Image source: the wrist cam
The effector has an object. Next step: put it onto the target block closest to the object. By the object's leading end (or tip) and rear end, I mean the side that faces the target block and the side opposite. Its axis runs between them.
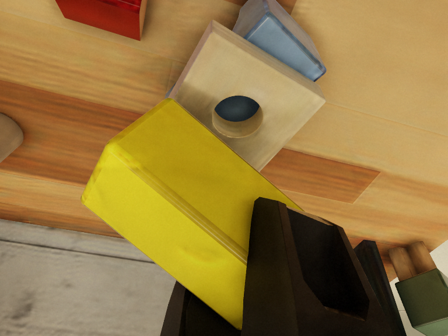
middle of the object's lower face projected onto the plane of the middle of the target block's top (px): (224, 145)
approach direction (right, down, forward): [-0.01, -0.69, 0.72]
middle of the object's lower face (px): (224, 185)
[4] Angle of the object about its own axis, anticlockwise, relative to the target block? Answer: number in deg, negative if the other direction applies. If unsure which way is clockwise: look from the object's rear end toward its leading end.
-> -1
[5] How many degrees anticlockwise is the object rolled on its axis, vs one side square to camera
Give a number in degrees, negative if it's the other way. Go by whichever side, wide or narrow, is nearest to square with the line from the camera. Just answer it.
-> -9
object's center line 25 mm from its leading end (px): (188, 239)
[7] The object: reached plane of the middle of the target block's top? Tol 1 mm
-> no
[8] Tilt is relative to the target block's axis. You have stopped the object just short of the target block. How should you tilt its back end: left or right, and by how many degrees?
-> Right, 23°
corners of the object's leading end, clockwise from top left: (170, 92), (325, 225), (268, 259), (136, 149)
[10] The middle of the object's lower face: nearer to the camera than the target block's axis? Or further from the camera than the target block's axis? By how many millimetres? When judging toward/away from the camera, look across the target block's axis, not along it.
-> further, 12 mm
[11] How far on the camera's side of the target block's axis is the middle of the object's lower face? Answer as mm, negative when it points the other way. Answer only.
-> -12
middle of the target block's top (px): (236, 118)
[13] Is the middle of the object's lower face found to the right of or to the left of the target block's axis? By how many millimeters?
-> left, 5 mm
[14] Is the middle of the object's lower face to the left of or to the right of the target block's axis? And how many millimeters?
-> left, 5 mm
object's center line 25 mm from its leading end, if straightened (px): (225, 253)
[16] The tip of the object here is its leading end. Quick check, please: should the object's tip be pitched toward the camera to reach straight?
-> Yes
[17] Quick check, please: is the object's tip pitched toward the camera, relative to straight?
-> No
